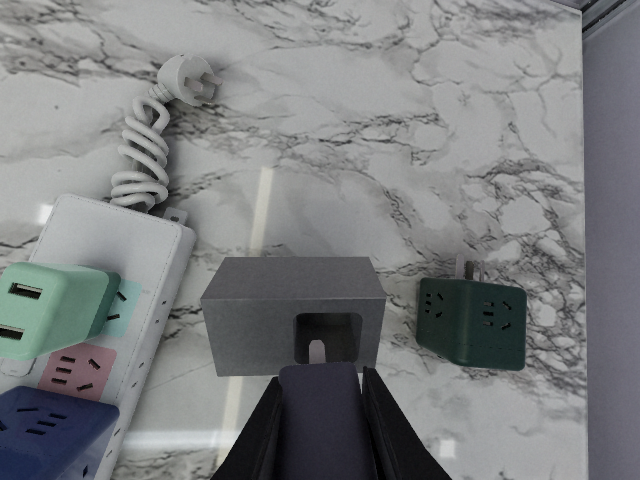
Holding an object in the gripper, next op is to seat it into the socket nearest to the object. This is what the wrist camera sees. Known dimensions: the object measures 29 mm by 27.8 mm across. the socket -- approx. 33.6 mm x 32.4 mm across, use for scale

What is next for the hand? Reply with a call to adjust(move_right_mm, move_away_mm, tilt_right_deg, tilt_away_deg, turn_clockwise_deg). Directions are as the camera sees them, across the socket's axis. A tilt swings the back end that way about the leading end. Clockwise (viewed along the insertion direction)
adjust(5.0, 6.4, 0, -4, 3)

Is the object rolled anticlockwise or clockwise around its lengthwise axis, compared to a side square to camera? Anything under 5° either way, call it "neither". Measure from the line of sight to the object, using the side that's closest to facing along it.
neither

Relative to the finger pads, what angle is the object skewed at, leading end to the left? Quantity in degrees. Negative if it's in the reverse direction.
1
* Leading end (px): (316, 350)
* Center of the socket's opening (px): (327, 340)
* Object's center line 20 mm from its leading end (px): (319, 398)
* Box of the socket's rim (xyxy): [292, 312, 363, 365]
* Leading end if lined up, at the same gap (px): (328, 360)
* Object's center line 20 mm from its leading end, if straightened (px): (318, 396)
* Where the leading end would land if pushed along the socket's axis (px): (316, 330)
